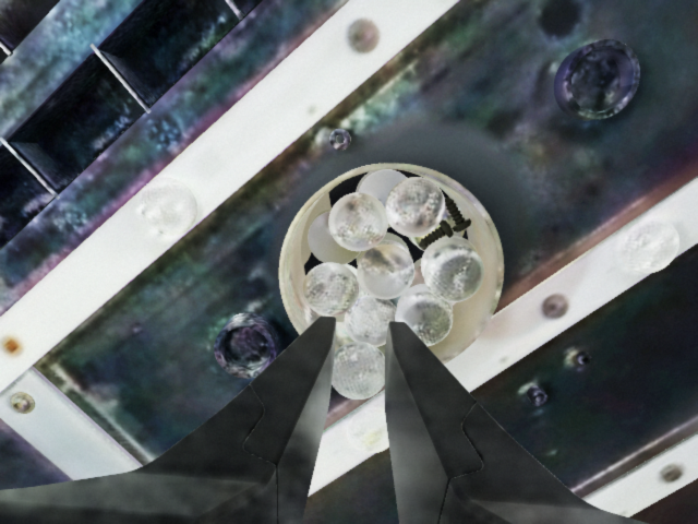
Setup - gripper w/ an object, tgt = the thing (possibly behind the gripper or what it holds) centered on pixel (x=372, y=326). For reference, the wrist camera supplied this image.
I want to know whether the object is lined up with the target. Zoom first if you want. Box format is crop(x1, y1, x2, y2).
crop(280, 250, 440, 410)
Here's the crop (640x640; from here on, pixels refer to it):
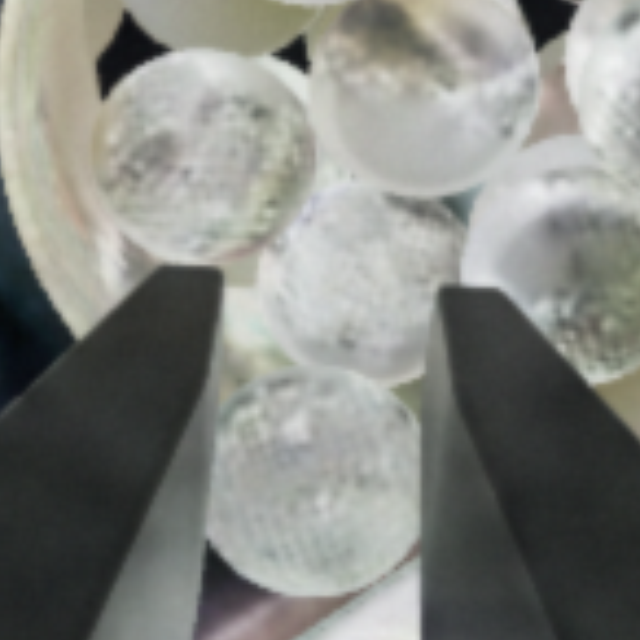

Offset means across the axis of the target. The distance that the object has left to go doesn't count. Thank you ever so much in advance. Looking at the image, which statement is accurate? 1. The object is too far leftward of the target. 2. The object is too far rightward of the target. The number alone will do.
1

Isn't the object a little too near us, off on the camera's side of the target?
No

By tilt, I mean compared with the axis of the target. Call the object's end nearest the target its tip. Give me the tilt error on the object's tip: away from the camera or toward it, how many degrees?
Away from the camera, 7°

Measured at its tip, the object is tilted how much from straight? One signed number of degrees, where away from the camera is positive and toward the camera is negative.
+7°
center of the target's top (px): (371, 305)
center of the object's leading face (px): (312, 475)
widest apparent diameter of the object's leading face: 242 px
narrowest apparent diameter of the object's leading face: 225 px
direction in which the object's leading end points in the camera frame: [0.01, -0.17, 0.99]
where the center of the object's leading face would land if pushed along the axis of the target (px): (310, 414)
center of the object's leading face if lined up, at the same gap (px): (377, 359)
